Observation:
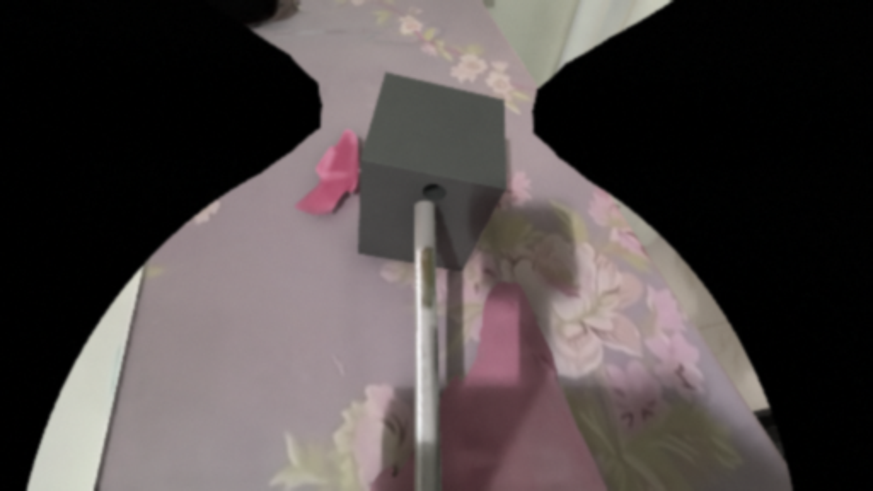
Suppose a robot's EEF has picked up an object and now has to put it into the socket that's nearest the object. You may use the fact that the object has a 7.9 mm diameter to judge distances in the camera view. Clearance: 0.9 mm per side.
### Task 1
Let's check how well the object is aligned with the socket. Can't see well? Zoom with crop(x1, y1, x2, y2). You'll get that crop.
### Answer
crop(350, 110, 530, 290)
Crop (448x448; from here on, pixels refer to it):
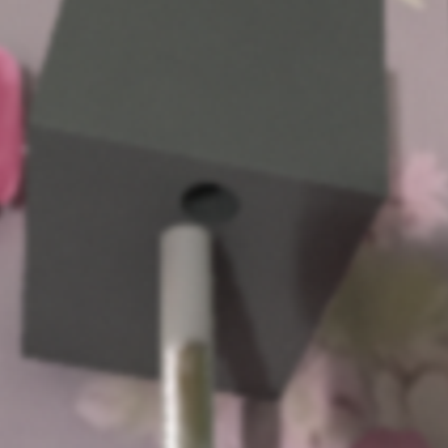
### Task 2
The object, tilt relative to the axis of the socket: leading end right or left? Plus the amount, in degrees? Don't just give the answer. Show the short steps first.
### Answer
Leading end at (186, 236)
30 mm back along its center line: (188, 415)
If it were straight, that would be at (164, 398)
The difference has a component of 26.1 px right
At about 6.82 px/mm, that's 26.1 / 6.82 = 3.8 mm
Its rear end leans asin(3.8 / 30) = 7° that way, so its leading end points left
Answer: Left, 7°
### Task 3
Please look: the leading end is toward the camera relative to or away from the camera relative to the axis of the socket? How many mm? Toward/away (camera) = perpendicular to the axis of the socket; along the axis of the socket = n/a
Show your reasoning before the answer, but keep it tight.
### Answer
Leading end at (186, 236), socket at (210, 204)
Gap along the axis ≈ 5.5 mm
Pushed straight in, it lands at (189, 210)
Its miss has a component of 9.1 px away from the camera
Scale that way ≈ 4.1 px/mm
Offset = 9.1 / 4.1 = 2.2 mm
Answer: Away, 2.2 mm
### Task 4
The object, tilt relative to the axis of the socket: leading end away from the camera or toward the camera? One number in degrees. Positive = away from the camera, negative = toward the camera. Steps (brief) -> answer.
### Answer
If it were straight, the object would be seen about 50° from end-on
It's seen about 62° from end-on
Its rear end leans 62 - 50 = 12° away from the camera, so its leading end points toward the camera
Answer: -12
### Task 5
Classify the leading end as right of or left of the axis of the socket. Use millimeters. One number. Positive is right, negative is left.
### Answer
-3.2
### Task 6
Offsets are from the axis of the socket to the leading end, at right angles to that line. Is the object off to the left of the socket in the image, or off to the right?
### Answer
It's off to the left.
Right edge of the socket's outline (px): (239, 208)
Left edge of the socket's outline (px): (181, 200)
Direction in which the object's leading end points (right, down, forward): [-0.02, -0.93, 0.38]
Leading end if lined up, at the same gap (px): (207, 230)
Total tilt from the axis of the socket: 13°
